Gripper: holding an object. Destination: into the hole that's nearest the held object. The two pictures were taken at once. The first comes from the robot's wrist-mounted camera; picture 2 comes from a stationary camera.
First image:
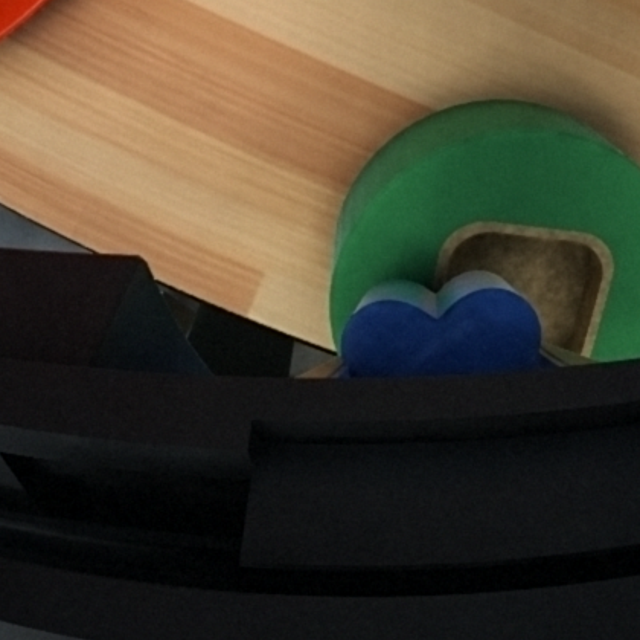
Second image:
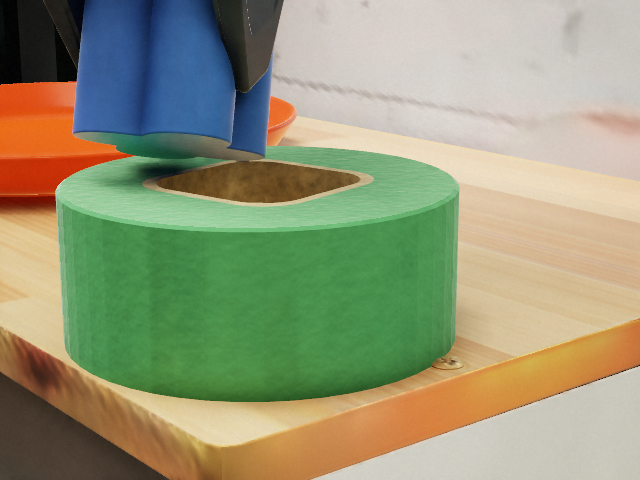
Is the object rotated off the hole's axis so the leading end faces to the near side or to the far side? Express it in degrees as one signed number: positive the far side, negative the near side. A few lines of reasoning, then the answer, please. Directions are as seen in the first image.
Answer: If it were straight, the object would be seen about 30° from end-on
It's seen about 11° from end-on
Its back end leans 30 - 11 = 19° to the near side, so its leading end points to the far side
Answer: 19
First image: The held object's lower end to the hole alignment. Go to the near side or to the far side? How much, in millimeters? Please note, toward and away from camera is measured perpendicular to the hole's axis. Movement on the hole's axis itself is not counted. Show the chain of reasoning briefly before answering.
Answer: The first image: leading end at (441, 351), hole at (518, 309)
The second image: leading end at (170, 147), hole at (259, 180)
Let g be the gap along the axis, d the offset away from the first image's camera, and s the offset to the right in the first image
s ≈ -19.8 mm
In the first image it looks 2.3 mm out along the axis: 0.48 g + 0.87 d + 0.1 s = 2.3
In the second image it looks 7.7 mm out along the axis: 0.98 g - 0.2 d - 0.05 s = 7.7
Solving: g = 7.1 mm, d = 1.0 mm
Answer: 1.0 mm to the near side
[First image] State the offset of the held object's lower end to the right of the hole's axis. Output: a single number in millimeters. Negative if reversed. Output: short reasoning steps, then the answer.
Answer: Leading end at (441, 351), hole at (518, 309)
Gap along the axis ≈ 7.0 mm
Pushed straight in, it lands at (438, 337)
Its miss has a component of 84.1 px left
Scale that way ≈ 4.26 px/mm
Offset = 84.1 / 4.26 = 19.7 mm
Answer: -19.7
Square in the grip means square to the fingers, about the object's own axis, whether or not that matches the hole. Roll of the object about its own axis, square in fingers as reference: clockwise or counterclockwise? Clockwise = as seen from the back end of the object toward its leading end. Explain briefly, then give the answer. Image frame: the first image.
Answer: Across its leading end, its midline runs from (362, 358) to (521, 342)
Square in the fingers, that would run from (362, 354) to (521, 346)
So it's rolled about 3° counterclockwise
Answer: Counterclockwise
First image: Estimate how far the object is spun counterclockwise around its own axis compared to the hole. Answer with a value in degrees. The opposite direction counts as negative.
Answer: 16
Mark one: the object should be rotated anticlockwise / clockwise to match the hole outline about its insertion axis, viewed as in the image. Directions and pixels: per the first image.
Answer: clockwise
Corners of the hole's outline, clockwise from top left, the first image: (455, 226), (610, 245), (573, 380), (425, 368)
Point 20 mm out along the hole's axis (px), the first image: (536, 349)
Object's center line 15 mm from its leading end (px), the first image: (443, 364)
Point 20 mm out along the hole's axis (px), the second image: (257, 90)
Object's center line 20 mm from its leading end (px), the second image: (178, 58)
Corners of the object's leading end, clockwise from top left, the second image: (55, 131), (207, 133), (277, 161), (139, 158)
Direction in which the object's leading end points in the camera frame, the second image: [-0.08, 0.99, -0.08]
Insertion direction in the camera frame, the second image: [0.00, 0.97, 0.25]
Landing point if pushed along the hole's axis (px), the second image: (171, 178)
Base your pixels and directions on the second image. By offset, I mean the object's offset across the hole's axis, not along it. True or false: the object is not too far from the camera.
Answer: False
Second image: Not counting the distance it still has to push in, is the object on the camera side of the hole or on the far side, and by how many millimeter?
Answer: On the far side, 4.5 mm.
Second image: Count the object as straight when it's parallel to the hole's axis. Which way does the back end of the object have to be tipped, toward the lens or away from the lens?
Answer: Toward the lens
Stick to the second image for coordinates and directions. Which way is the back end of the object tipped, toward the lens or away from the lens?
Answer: Away from the lens
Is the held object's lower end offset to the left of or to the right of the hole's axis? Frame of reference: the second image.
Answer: Left
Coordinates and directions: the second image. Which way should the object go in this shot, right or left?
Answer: It should go right.
